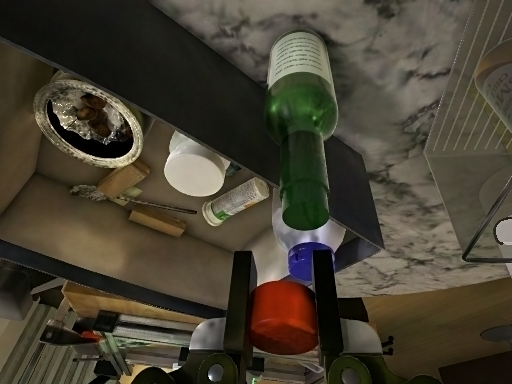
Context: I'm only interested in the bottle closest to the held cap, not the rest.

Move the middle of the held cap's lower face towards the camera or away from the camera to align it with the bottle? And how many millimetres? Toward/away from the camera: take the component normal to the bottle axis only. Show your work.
Leading end at [283, 300], bottle at [305, 217]
Gap along the axis ≈ 43.9 mm
Pushed straight on, it lands at [284, 210]
Its miss has a component of 7.1 px towards the camera
Scale that way ≈ 1.3 px/mm
Offset = 7.1 / 1.3 = 5.5 mm
Answer: Away, 5.5 mm
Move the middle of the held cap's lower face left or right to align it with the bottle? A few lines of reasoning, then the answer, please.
Leading end at [283, 300], bottle at [305, 217]
Gap along the axis ≈ 43.9 mm
Pushed straight on, it lands at [284, 210]
Its miss has a component of 20.9 px left
Scale that way ≈ 2.1 px/mm
Offset = 20.9 / 2.1 = 10.0 mm
Answer: Right
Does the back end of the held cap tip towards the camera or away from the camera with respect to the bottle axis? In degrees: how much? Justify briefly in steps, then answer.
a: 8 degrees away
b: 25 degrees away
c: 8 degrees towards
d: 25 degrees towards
If it were straight, the held cap would be seen about 67° from end-on
It's seen about 59° from end-on
Its back end leans 67 - 59 = 8° towards the camera, so its leading end points away from the camera
Answer: c
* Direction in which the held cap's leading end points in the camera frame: [0.08, -0.64, 0.77]
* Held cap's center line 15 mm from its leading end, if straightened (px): [282, 341]
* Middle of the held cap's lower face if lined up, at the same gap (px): [309, 306]
